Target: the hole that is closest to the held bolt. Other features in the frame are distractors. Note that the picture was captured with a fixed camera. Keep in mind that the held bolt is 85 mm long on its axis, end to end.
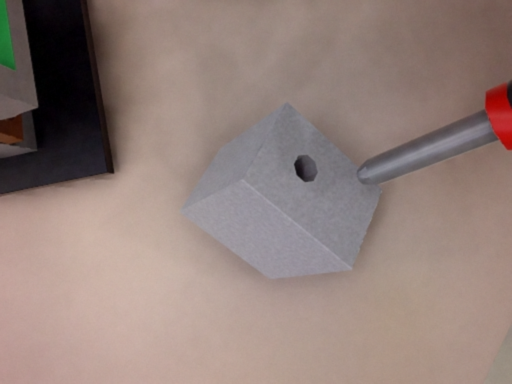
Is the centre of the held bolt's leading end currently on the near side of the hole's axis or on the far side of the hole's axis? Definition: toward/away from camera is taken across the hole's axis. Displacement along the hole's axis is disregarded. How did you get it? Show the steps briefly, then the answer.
Leading end at [361, 176], hole at [306, 168]
Gap along the axis ≈ 18.1 mm
Pushed straight in, it lands at [323, 190]
Its miss has a component of 7.7 px to the far side
Scale that way ≈ 2.23 px/mm
Offset = 7.7 / 2.23 = 3.5 mm
So: Far side
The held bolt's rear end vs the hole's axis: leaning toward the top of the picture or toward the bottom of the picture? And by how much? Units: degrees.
1° up
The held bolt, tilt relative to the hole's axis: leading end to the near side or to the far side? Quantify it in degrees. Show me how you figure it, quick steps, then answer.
Leading end at [361, 176]
30 mm back along its center line: [455, 139]
If it were straight, that would be at [447, 146]
The difference has a component of 12.8 px to the far side
At about 2.27 px/mm, that's 12.8 / 2.27 = 5.6 mm
Its rear end leans asin(5.6 / 30) = 11° that way, so its leading end points to the near side
So: 11° to the near side
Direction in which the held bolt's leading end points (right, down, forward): [-0.64, 0.30, 0.71]
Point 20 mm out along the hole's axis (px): [346, 150]
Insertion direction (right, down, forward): [-0.51, 0.23, 0.83]
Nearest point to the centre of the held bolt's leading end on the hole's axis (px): [342, 152]
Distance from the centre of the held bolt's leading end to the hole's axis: 9.8 mm
